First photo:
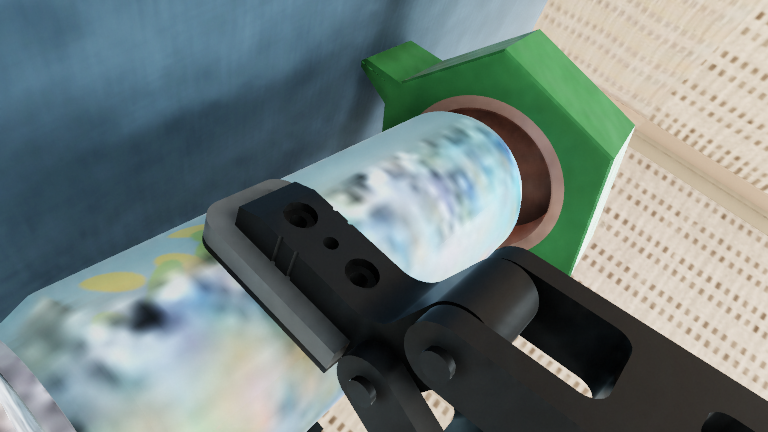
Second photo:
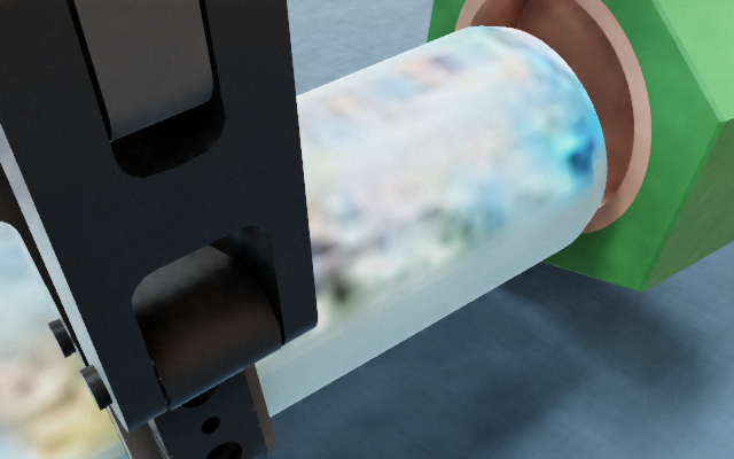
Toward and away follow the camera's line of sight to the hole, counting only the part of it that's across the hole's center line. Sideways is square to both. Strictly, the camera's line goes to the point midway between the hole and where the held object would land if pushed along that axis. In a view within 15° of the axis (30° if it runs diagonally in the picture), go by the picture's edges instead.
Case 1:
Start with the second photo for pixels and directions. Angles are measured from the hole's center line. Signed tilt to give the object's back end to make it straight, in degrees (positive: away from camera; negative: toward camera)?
-3°
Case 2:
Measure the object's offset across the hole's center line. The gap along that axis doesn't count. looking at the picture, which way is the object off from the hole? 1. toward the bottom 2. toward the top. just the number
1
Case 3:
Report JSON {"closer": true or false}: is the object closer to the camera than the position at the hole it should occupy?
{"closer": false}
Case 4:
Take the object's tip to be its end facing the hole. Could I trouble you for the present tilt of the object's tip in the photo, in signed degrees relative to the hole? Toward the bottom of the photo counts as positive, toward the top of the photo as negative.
-4°
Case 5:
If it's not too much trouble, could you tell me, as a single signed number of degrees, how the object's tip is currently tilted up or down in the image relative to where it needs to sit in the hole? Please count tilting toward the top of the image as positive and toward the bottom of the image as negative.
+4°
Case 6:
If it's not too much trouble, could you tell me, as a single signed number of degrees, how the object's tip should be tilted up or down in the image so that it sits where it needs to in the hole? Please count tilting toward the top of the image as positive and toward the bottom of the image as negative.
-4°
